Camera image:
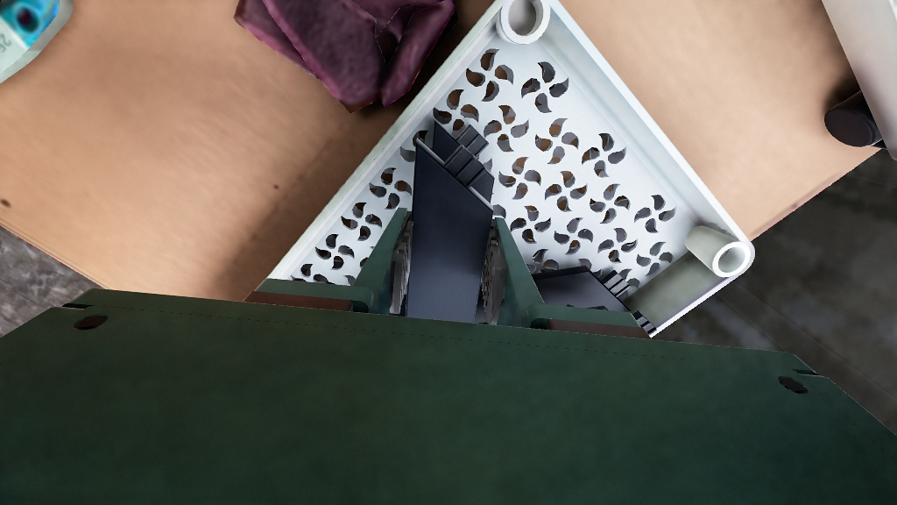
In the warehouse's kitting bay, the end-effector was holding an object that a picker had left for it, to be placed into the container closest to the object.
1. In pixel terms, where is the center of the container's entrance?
[437, 335]

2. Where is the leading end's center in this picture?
[436, 351]

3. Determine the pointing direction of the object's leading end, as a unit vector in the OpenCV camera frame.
[0.01, -0.50, 0.86]

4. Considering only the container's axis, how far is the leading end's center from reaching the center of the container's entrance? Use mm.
11.2 mm

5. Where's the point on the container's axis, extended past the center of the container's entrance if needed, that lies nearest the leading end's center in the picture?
[436, 348]

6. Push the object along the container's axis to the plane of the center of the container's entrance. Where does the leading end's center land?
[436, 337]

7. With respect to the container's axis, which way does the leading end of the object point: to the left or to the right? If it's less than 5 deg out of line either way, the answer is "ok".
ok

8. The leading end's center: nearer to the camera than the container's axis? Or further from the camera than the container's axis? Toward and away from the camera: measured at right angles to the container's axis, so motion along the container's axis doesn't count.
further

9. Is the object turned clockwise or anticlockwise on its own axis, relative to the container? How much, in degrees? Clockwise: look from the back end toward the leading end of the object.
0 deg

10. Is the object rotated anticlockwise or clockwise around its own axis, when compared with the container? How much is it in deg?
0 deg

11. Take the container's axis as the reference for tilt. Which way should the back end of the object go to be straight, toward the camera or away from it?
Toward the camera, by 5°.

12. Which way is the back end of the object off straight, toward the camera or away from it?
Away from the camera, by 5°.

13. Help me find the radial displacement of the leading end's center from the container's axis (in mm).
1.6
